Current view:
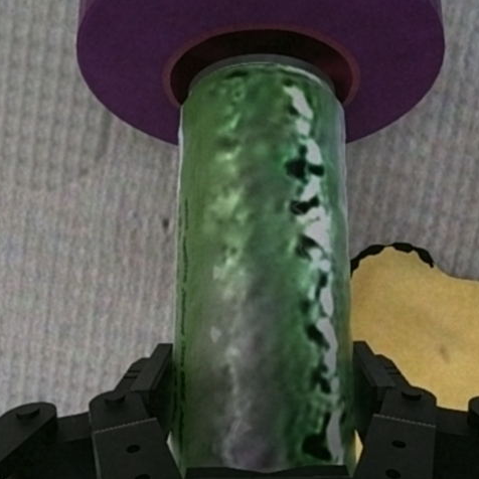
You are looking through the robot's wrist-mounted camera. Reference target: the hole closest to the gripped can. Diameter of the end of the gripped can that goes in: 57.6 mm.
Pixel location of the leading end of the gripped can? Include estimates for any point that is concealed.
(261, 98)

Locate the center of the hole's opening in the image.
(261, 90)

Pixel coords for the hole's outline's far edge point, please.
(261, 131)

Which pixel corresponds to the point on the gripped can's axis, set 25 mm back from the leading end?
(261, 165)

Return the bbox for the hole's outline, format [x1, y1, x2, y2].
[170, 29, 352, 131]

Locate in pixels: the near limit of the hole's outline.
(260, 28)

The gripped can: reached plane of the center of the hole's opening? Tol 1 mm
yes

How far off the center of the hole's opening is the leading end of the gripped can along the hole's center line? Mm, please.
1 mm

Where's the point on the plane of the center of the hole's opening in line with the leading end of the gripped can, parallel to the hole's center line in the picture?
(261, 97)

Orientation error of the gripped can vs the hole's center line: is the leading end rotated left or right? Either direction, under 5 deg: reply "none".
none

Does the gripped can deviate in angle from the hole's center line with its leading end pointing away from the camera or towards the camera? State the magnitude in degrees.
0 deg

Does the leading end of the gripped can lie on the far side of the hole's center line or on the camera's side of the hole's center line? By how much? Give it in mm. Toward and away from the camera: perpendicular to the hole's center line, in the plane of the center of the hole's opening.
4 mm to the far side

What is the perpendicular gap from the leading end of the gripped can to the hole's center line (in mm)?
4
